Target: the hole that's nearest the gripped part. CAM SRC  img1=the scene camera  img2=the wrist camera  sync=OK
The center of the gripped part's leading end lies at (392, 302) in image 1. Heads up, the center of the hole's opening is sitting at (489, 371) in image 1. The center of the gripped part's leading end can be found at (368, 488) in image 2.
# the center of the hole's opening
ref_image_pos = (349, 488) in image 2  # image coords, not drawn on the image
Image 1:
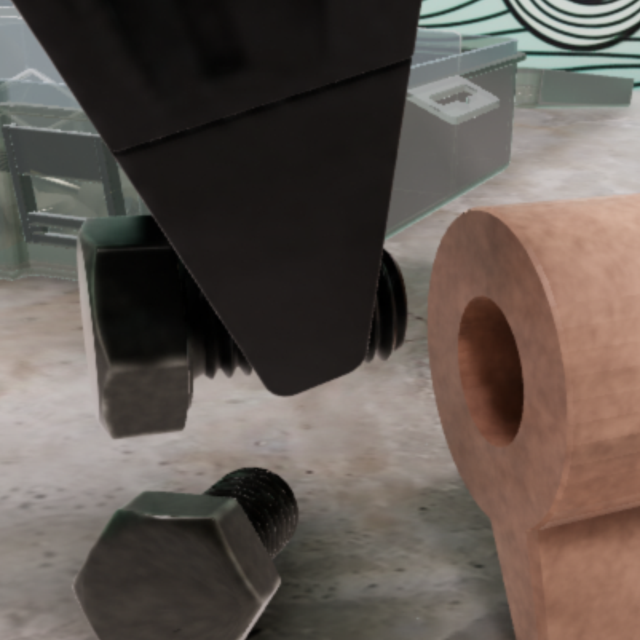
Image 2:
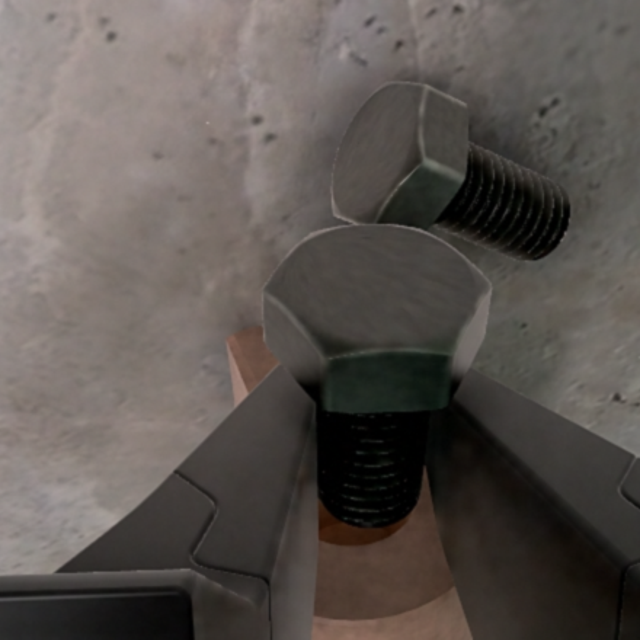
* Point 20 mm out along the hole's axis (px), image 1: (336, 396)
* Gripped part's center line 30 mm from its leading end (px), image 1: (126, 325)
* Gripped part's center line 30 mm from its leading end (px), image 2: (378, 306)
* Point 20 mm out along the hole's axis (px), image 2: (345, 387)
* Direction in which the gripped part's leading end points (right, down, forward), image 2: [0.02, 0.82, 0.57]
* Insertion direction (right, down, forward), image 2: [0.07, 0.83, 0.55]
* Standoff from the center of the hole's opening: 1.22 cm
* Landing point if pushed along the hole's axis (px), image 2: (369, 548)
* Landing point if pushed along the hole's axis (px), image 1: (484, 291)
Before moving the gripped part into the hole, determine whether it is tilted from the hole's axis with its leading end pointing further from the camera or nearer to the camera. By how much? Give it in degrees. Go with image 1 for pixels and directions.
Nearer, 2 degrees
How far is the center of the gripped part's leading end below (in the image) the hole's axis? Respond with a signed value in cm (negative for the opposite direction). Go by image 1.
-1.01
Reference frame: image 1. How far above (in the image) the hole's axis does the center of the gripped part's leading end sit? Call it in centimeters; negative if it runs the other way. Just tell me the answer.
1.01
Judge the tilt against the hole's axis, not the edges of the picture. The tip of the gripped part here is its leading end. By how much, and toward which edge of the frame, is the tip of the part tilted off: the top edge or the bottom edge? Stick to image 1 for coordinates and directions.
2° toward the bottom edge
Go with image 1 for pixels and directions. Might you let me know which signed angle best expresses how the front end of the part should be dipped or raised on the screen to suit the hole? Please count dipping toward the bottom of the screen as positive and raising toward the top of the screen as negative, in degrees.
-2°
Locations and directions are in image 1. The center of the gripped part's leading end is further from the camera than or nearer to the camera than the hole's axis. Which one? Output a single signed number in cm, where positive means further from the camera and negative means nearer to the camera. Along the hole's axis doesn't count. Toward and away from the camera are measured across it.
-0.22
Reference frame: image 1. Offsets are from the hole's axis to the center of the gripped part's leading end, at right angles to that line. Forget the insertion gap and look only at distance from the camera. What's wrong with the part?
Too close to the camera.
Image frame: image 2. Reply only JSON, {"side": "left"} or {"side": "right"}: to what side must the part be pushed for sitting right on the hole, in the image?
{"side": "left"}
